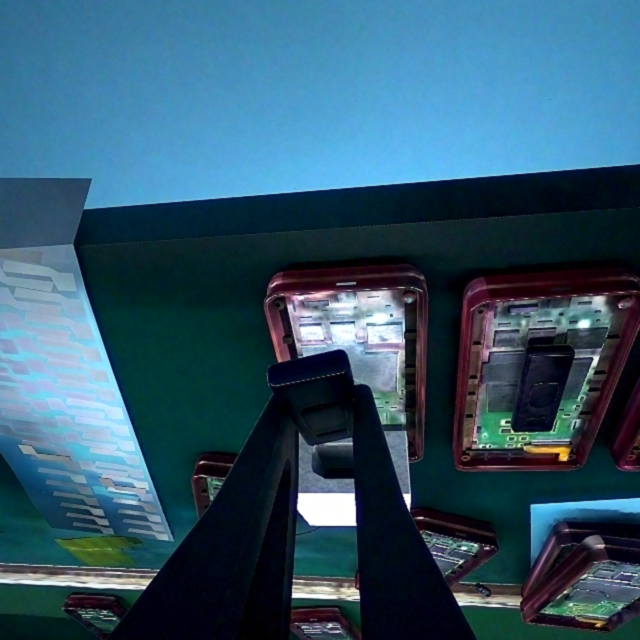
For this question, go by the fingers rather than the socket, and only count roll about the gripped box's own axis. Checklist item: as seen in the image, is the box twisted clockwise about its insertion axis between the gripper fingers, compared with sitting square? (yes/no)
No

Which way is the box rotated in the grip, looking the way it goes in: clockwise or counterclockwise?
counterclockwise

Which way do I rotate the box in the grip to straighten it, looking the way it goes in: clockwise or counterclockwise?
clockwise

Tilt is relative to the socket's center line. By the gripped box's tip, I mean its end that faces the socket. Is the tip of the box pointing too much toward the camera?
No

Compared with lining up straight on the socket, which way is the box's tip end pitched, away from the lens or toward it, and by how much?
Away from the lens, 5.5°

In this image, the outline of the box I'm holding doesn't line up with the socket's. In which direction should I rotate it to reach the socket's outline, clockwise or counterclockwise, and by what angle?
Clockwise, 11.5°.

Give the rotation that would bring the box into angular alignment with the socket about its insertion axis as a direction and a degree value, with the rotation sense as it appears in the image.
clockwise 11.5 deg
